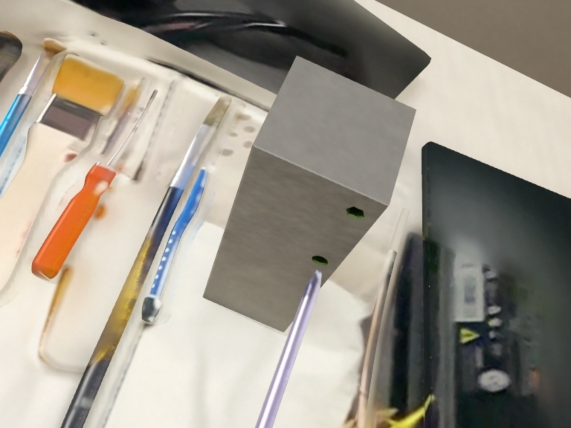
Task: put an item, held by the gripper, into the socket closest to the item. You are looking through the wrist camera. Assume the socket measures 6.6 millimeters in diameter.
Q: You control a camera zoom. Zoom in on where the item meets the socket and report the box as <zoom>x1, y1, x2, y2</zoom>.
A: <zoom>250, 240, 360, 350</zoom>
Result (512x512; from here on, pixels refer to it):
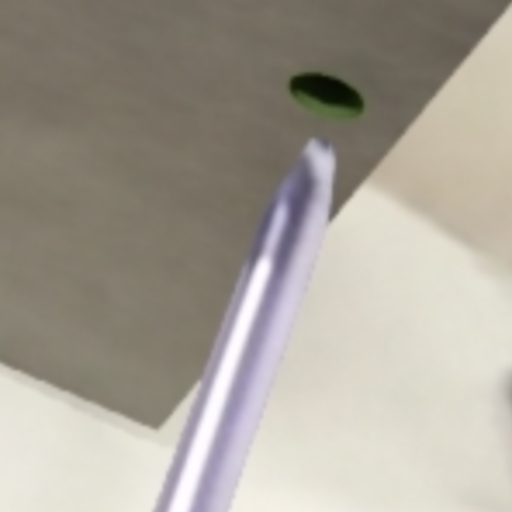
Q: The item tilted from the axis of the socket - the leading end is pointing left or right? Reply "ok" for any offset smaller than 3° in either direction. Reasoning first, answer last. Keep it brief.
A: Leading end at (322, 145)
20 mm back along its center line: (247, 357)
If it were straight, that would be at (249, 357)
The difference has a component of 2.3 px left
At about 12.73 px/mm, that's 2.3 / 12.73 = 0.2 mm
Its tail end leans asin(0.2 / 20) = 1° that way, so its leading end points right
Answer: ok
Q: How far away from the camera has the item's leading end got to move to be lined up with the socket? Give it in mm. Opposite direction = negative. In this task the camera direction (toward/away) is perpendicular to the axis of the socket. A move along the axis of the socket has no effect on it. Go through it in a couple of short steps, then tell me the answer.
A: Leading end at (322, 145), socket at (326, 96)
Gap along the axis ≈ 4.1 mm
Pushed straight in, it lands at (337, 104)
Its miss has a component of 4.4 px away from the camera
Scale that way ≈ 5.78 px/mm
Offset = 4.4 / 5.78 = 0.8 mm
Answer: -0.8
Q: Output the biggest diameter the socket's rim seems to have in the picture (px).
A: 80
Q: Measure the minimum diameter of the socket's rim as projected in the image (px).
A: 39
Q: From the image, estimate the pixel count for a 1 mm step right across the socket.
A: 12.0
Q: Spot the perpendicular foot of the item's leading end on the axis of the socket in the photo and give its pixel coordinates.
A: (312, 137)
